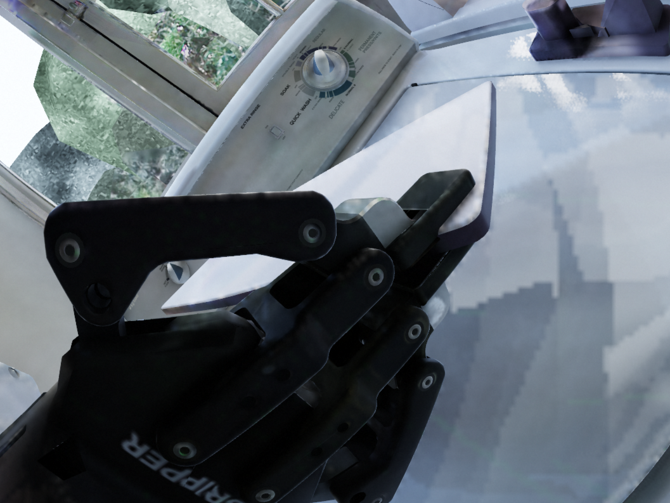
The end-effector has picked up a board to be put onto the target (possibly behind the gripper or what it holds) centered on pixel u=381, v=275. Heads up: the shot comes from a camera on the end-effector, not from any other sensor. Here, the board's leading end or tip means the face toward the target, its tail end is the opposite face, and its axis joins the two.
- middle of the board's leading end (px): (301, 221)
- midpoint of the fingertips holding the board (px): (457, 193)
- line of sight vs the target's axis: 53°
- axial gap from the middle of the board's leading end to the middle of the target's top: 80 mm
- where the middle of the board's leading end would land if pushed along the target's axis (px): (381, 276)
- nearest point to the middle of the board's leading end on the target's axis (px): (302, 220)
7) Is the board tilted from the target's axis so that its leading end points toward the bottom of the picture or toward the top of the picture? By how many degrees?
down, 16°
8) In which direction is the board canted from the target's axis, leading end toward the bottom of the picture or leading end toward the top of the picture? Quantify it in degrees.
down, 16°
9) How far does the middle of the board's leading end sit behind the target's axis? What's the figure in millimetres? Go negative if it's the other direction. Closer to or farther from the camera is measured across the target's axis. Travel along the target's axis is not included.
0
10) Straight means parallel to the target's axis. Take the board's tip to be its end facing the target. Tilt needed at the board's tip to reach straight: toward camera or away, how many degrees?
Away, 8°
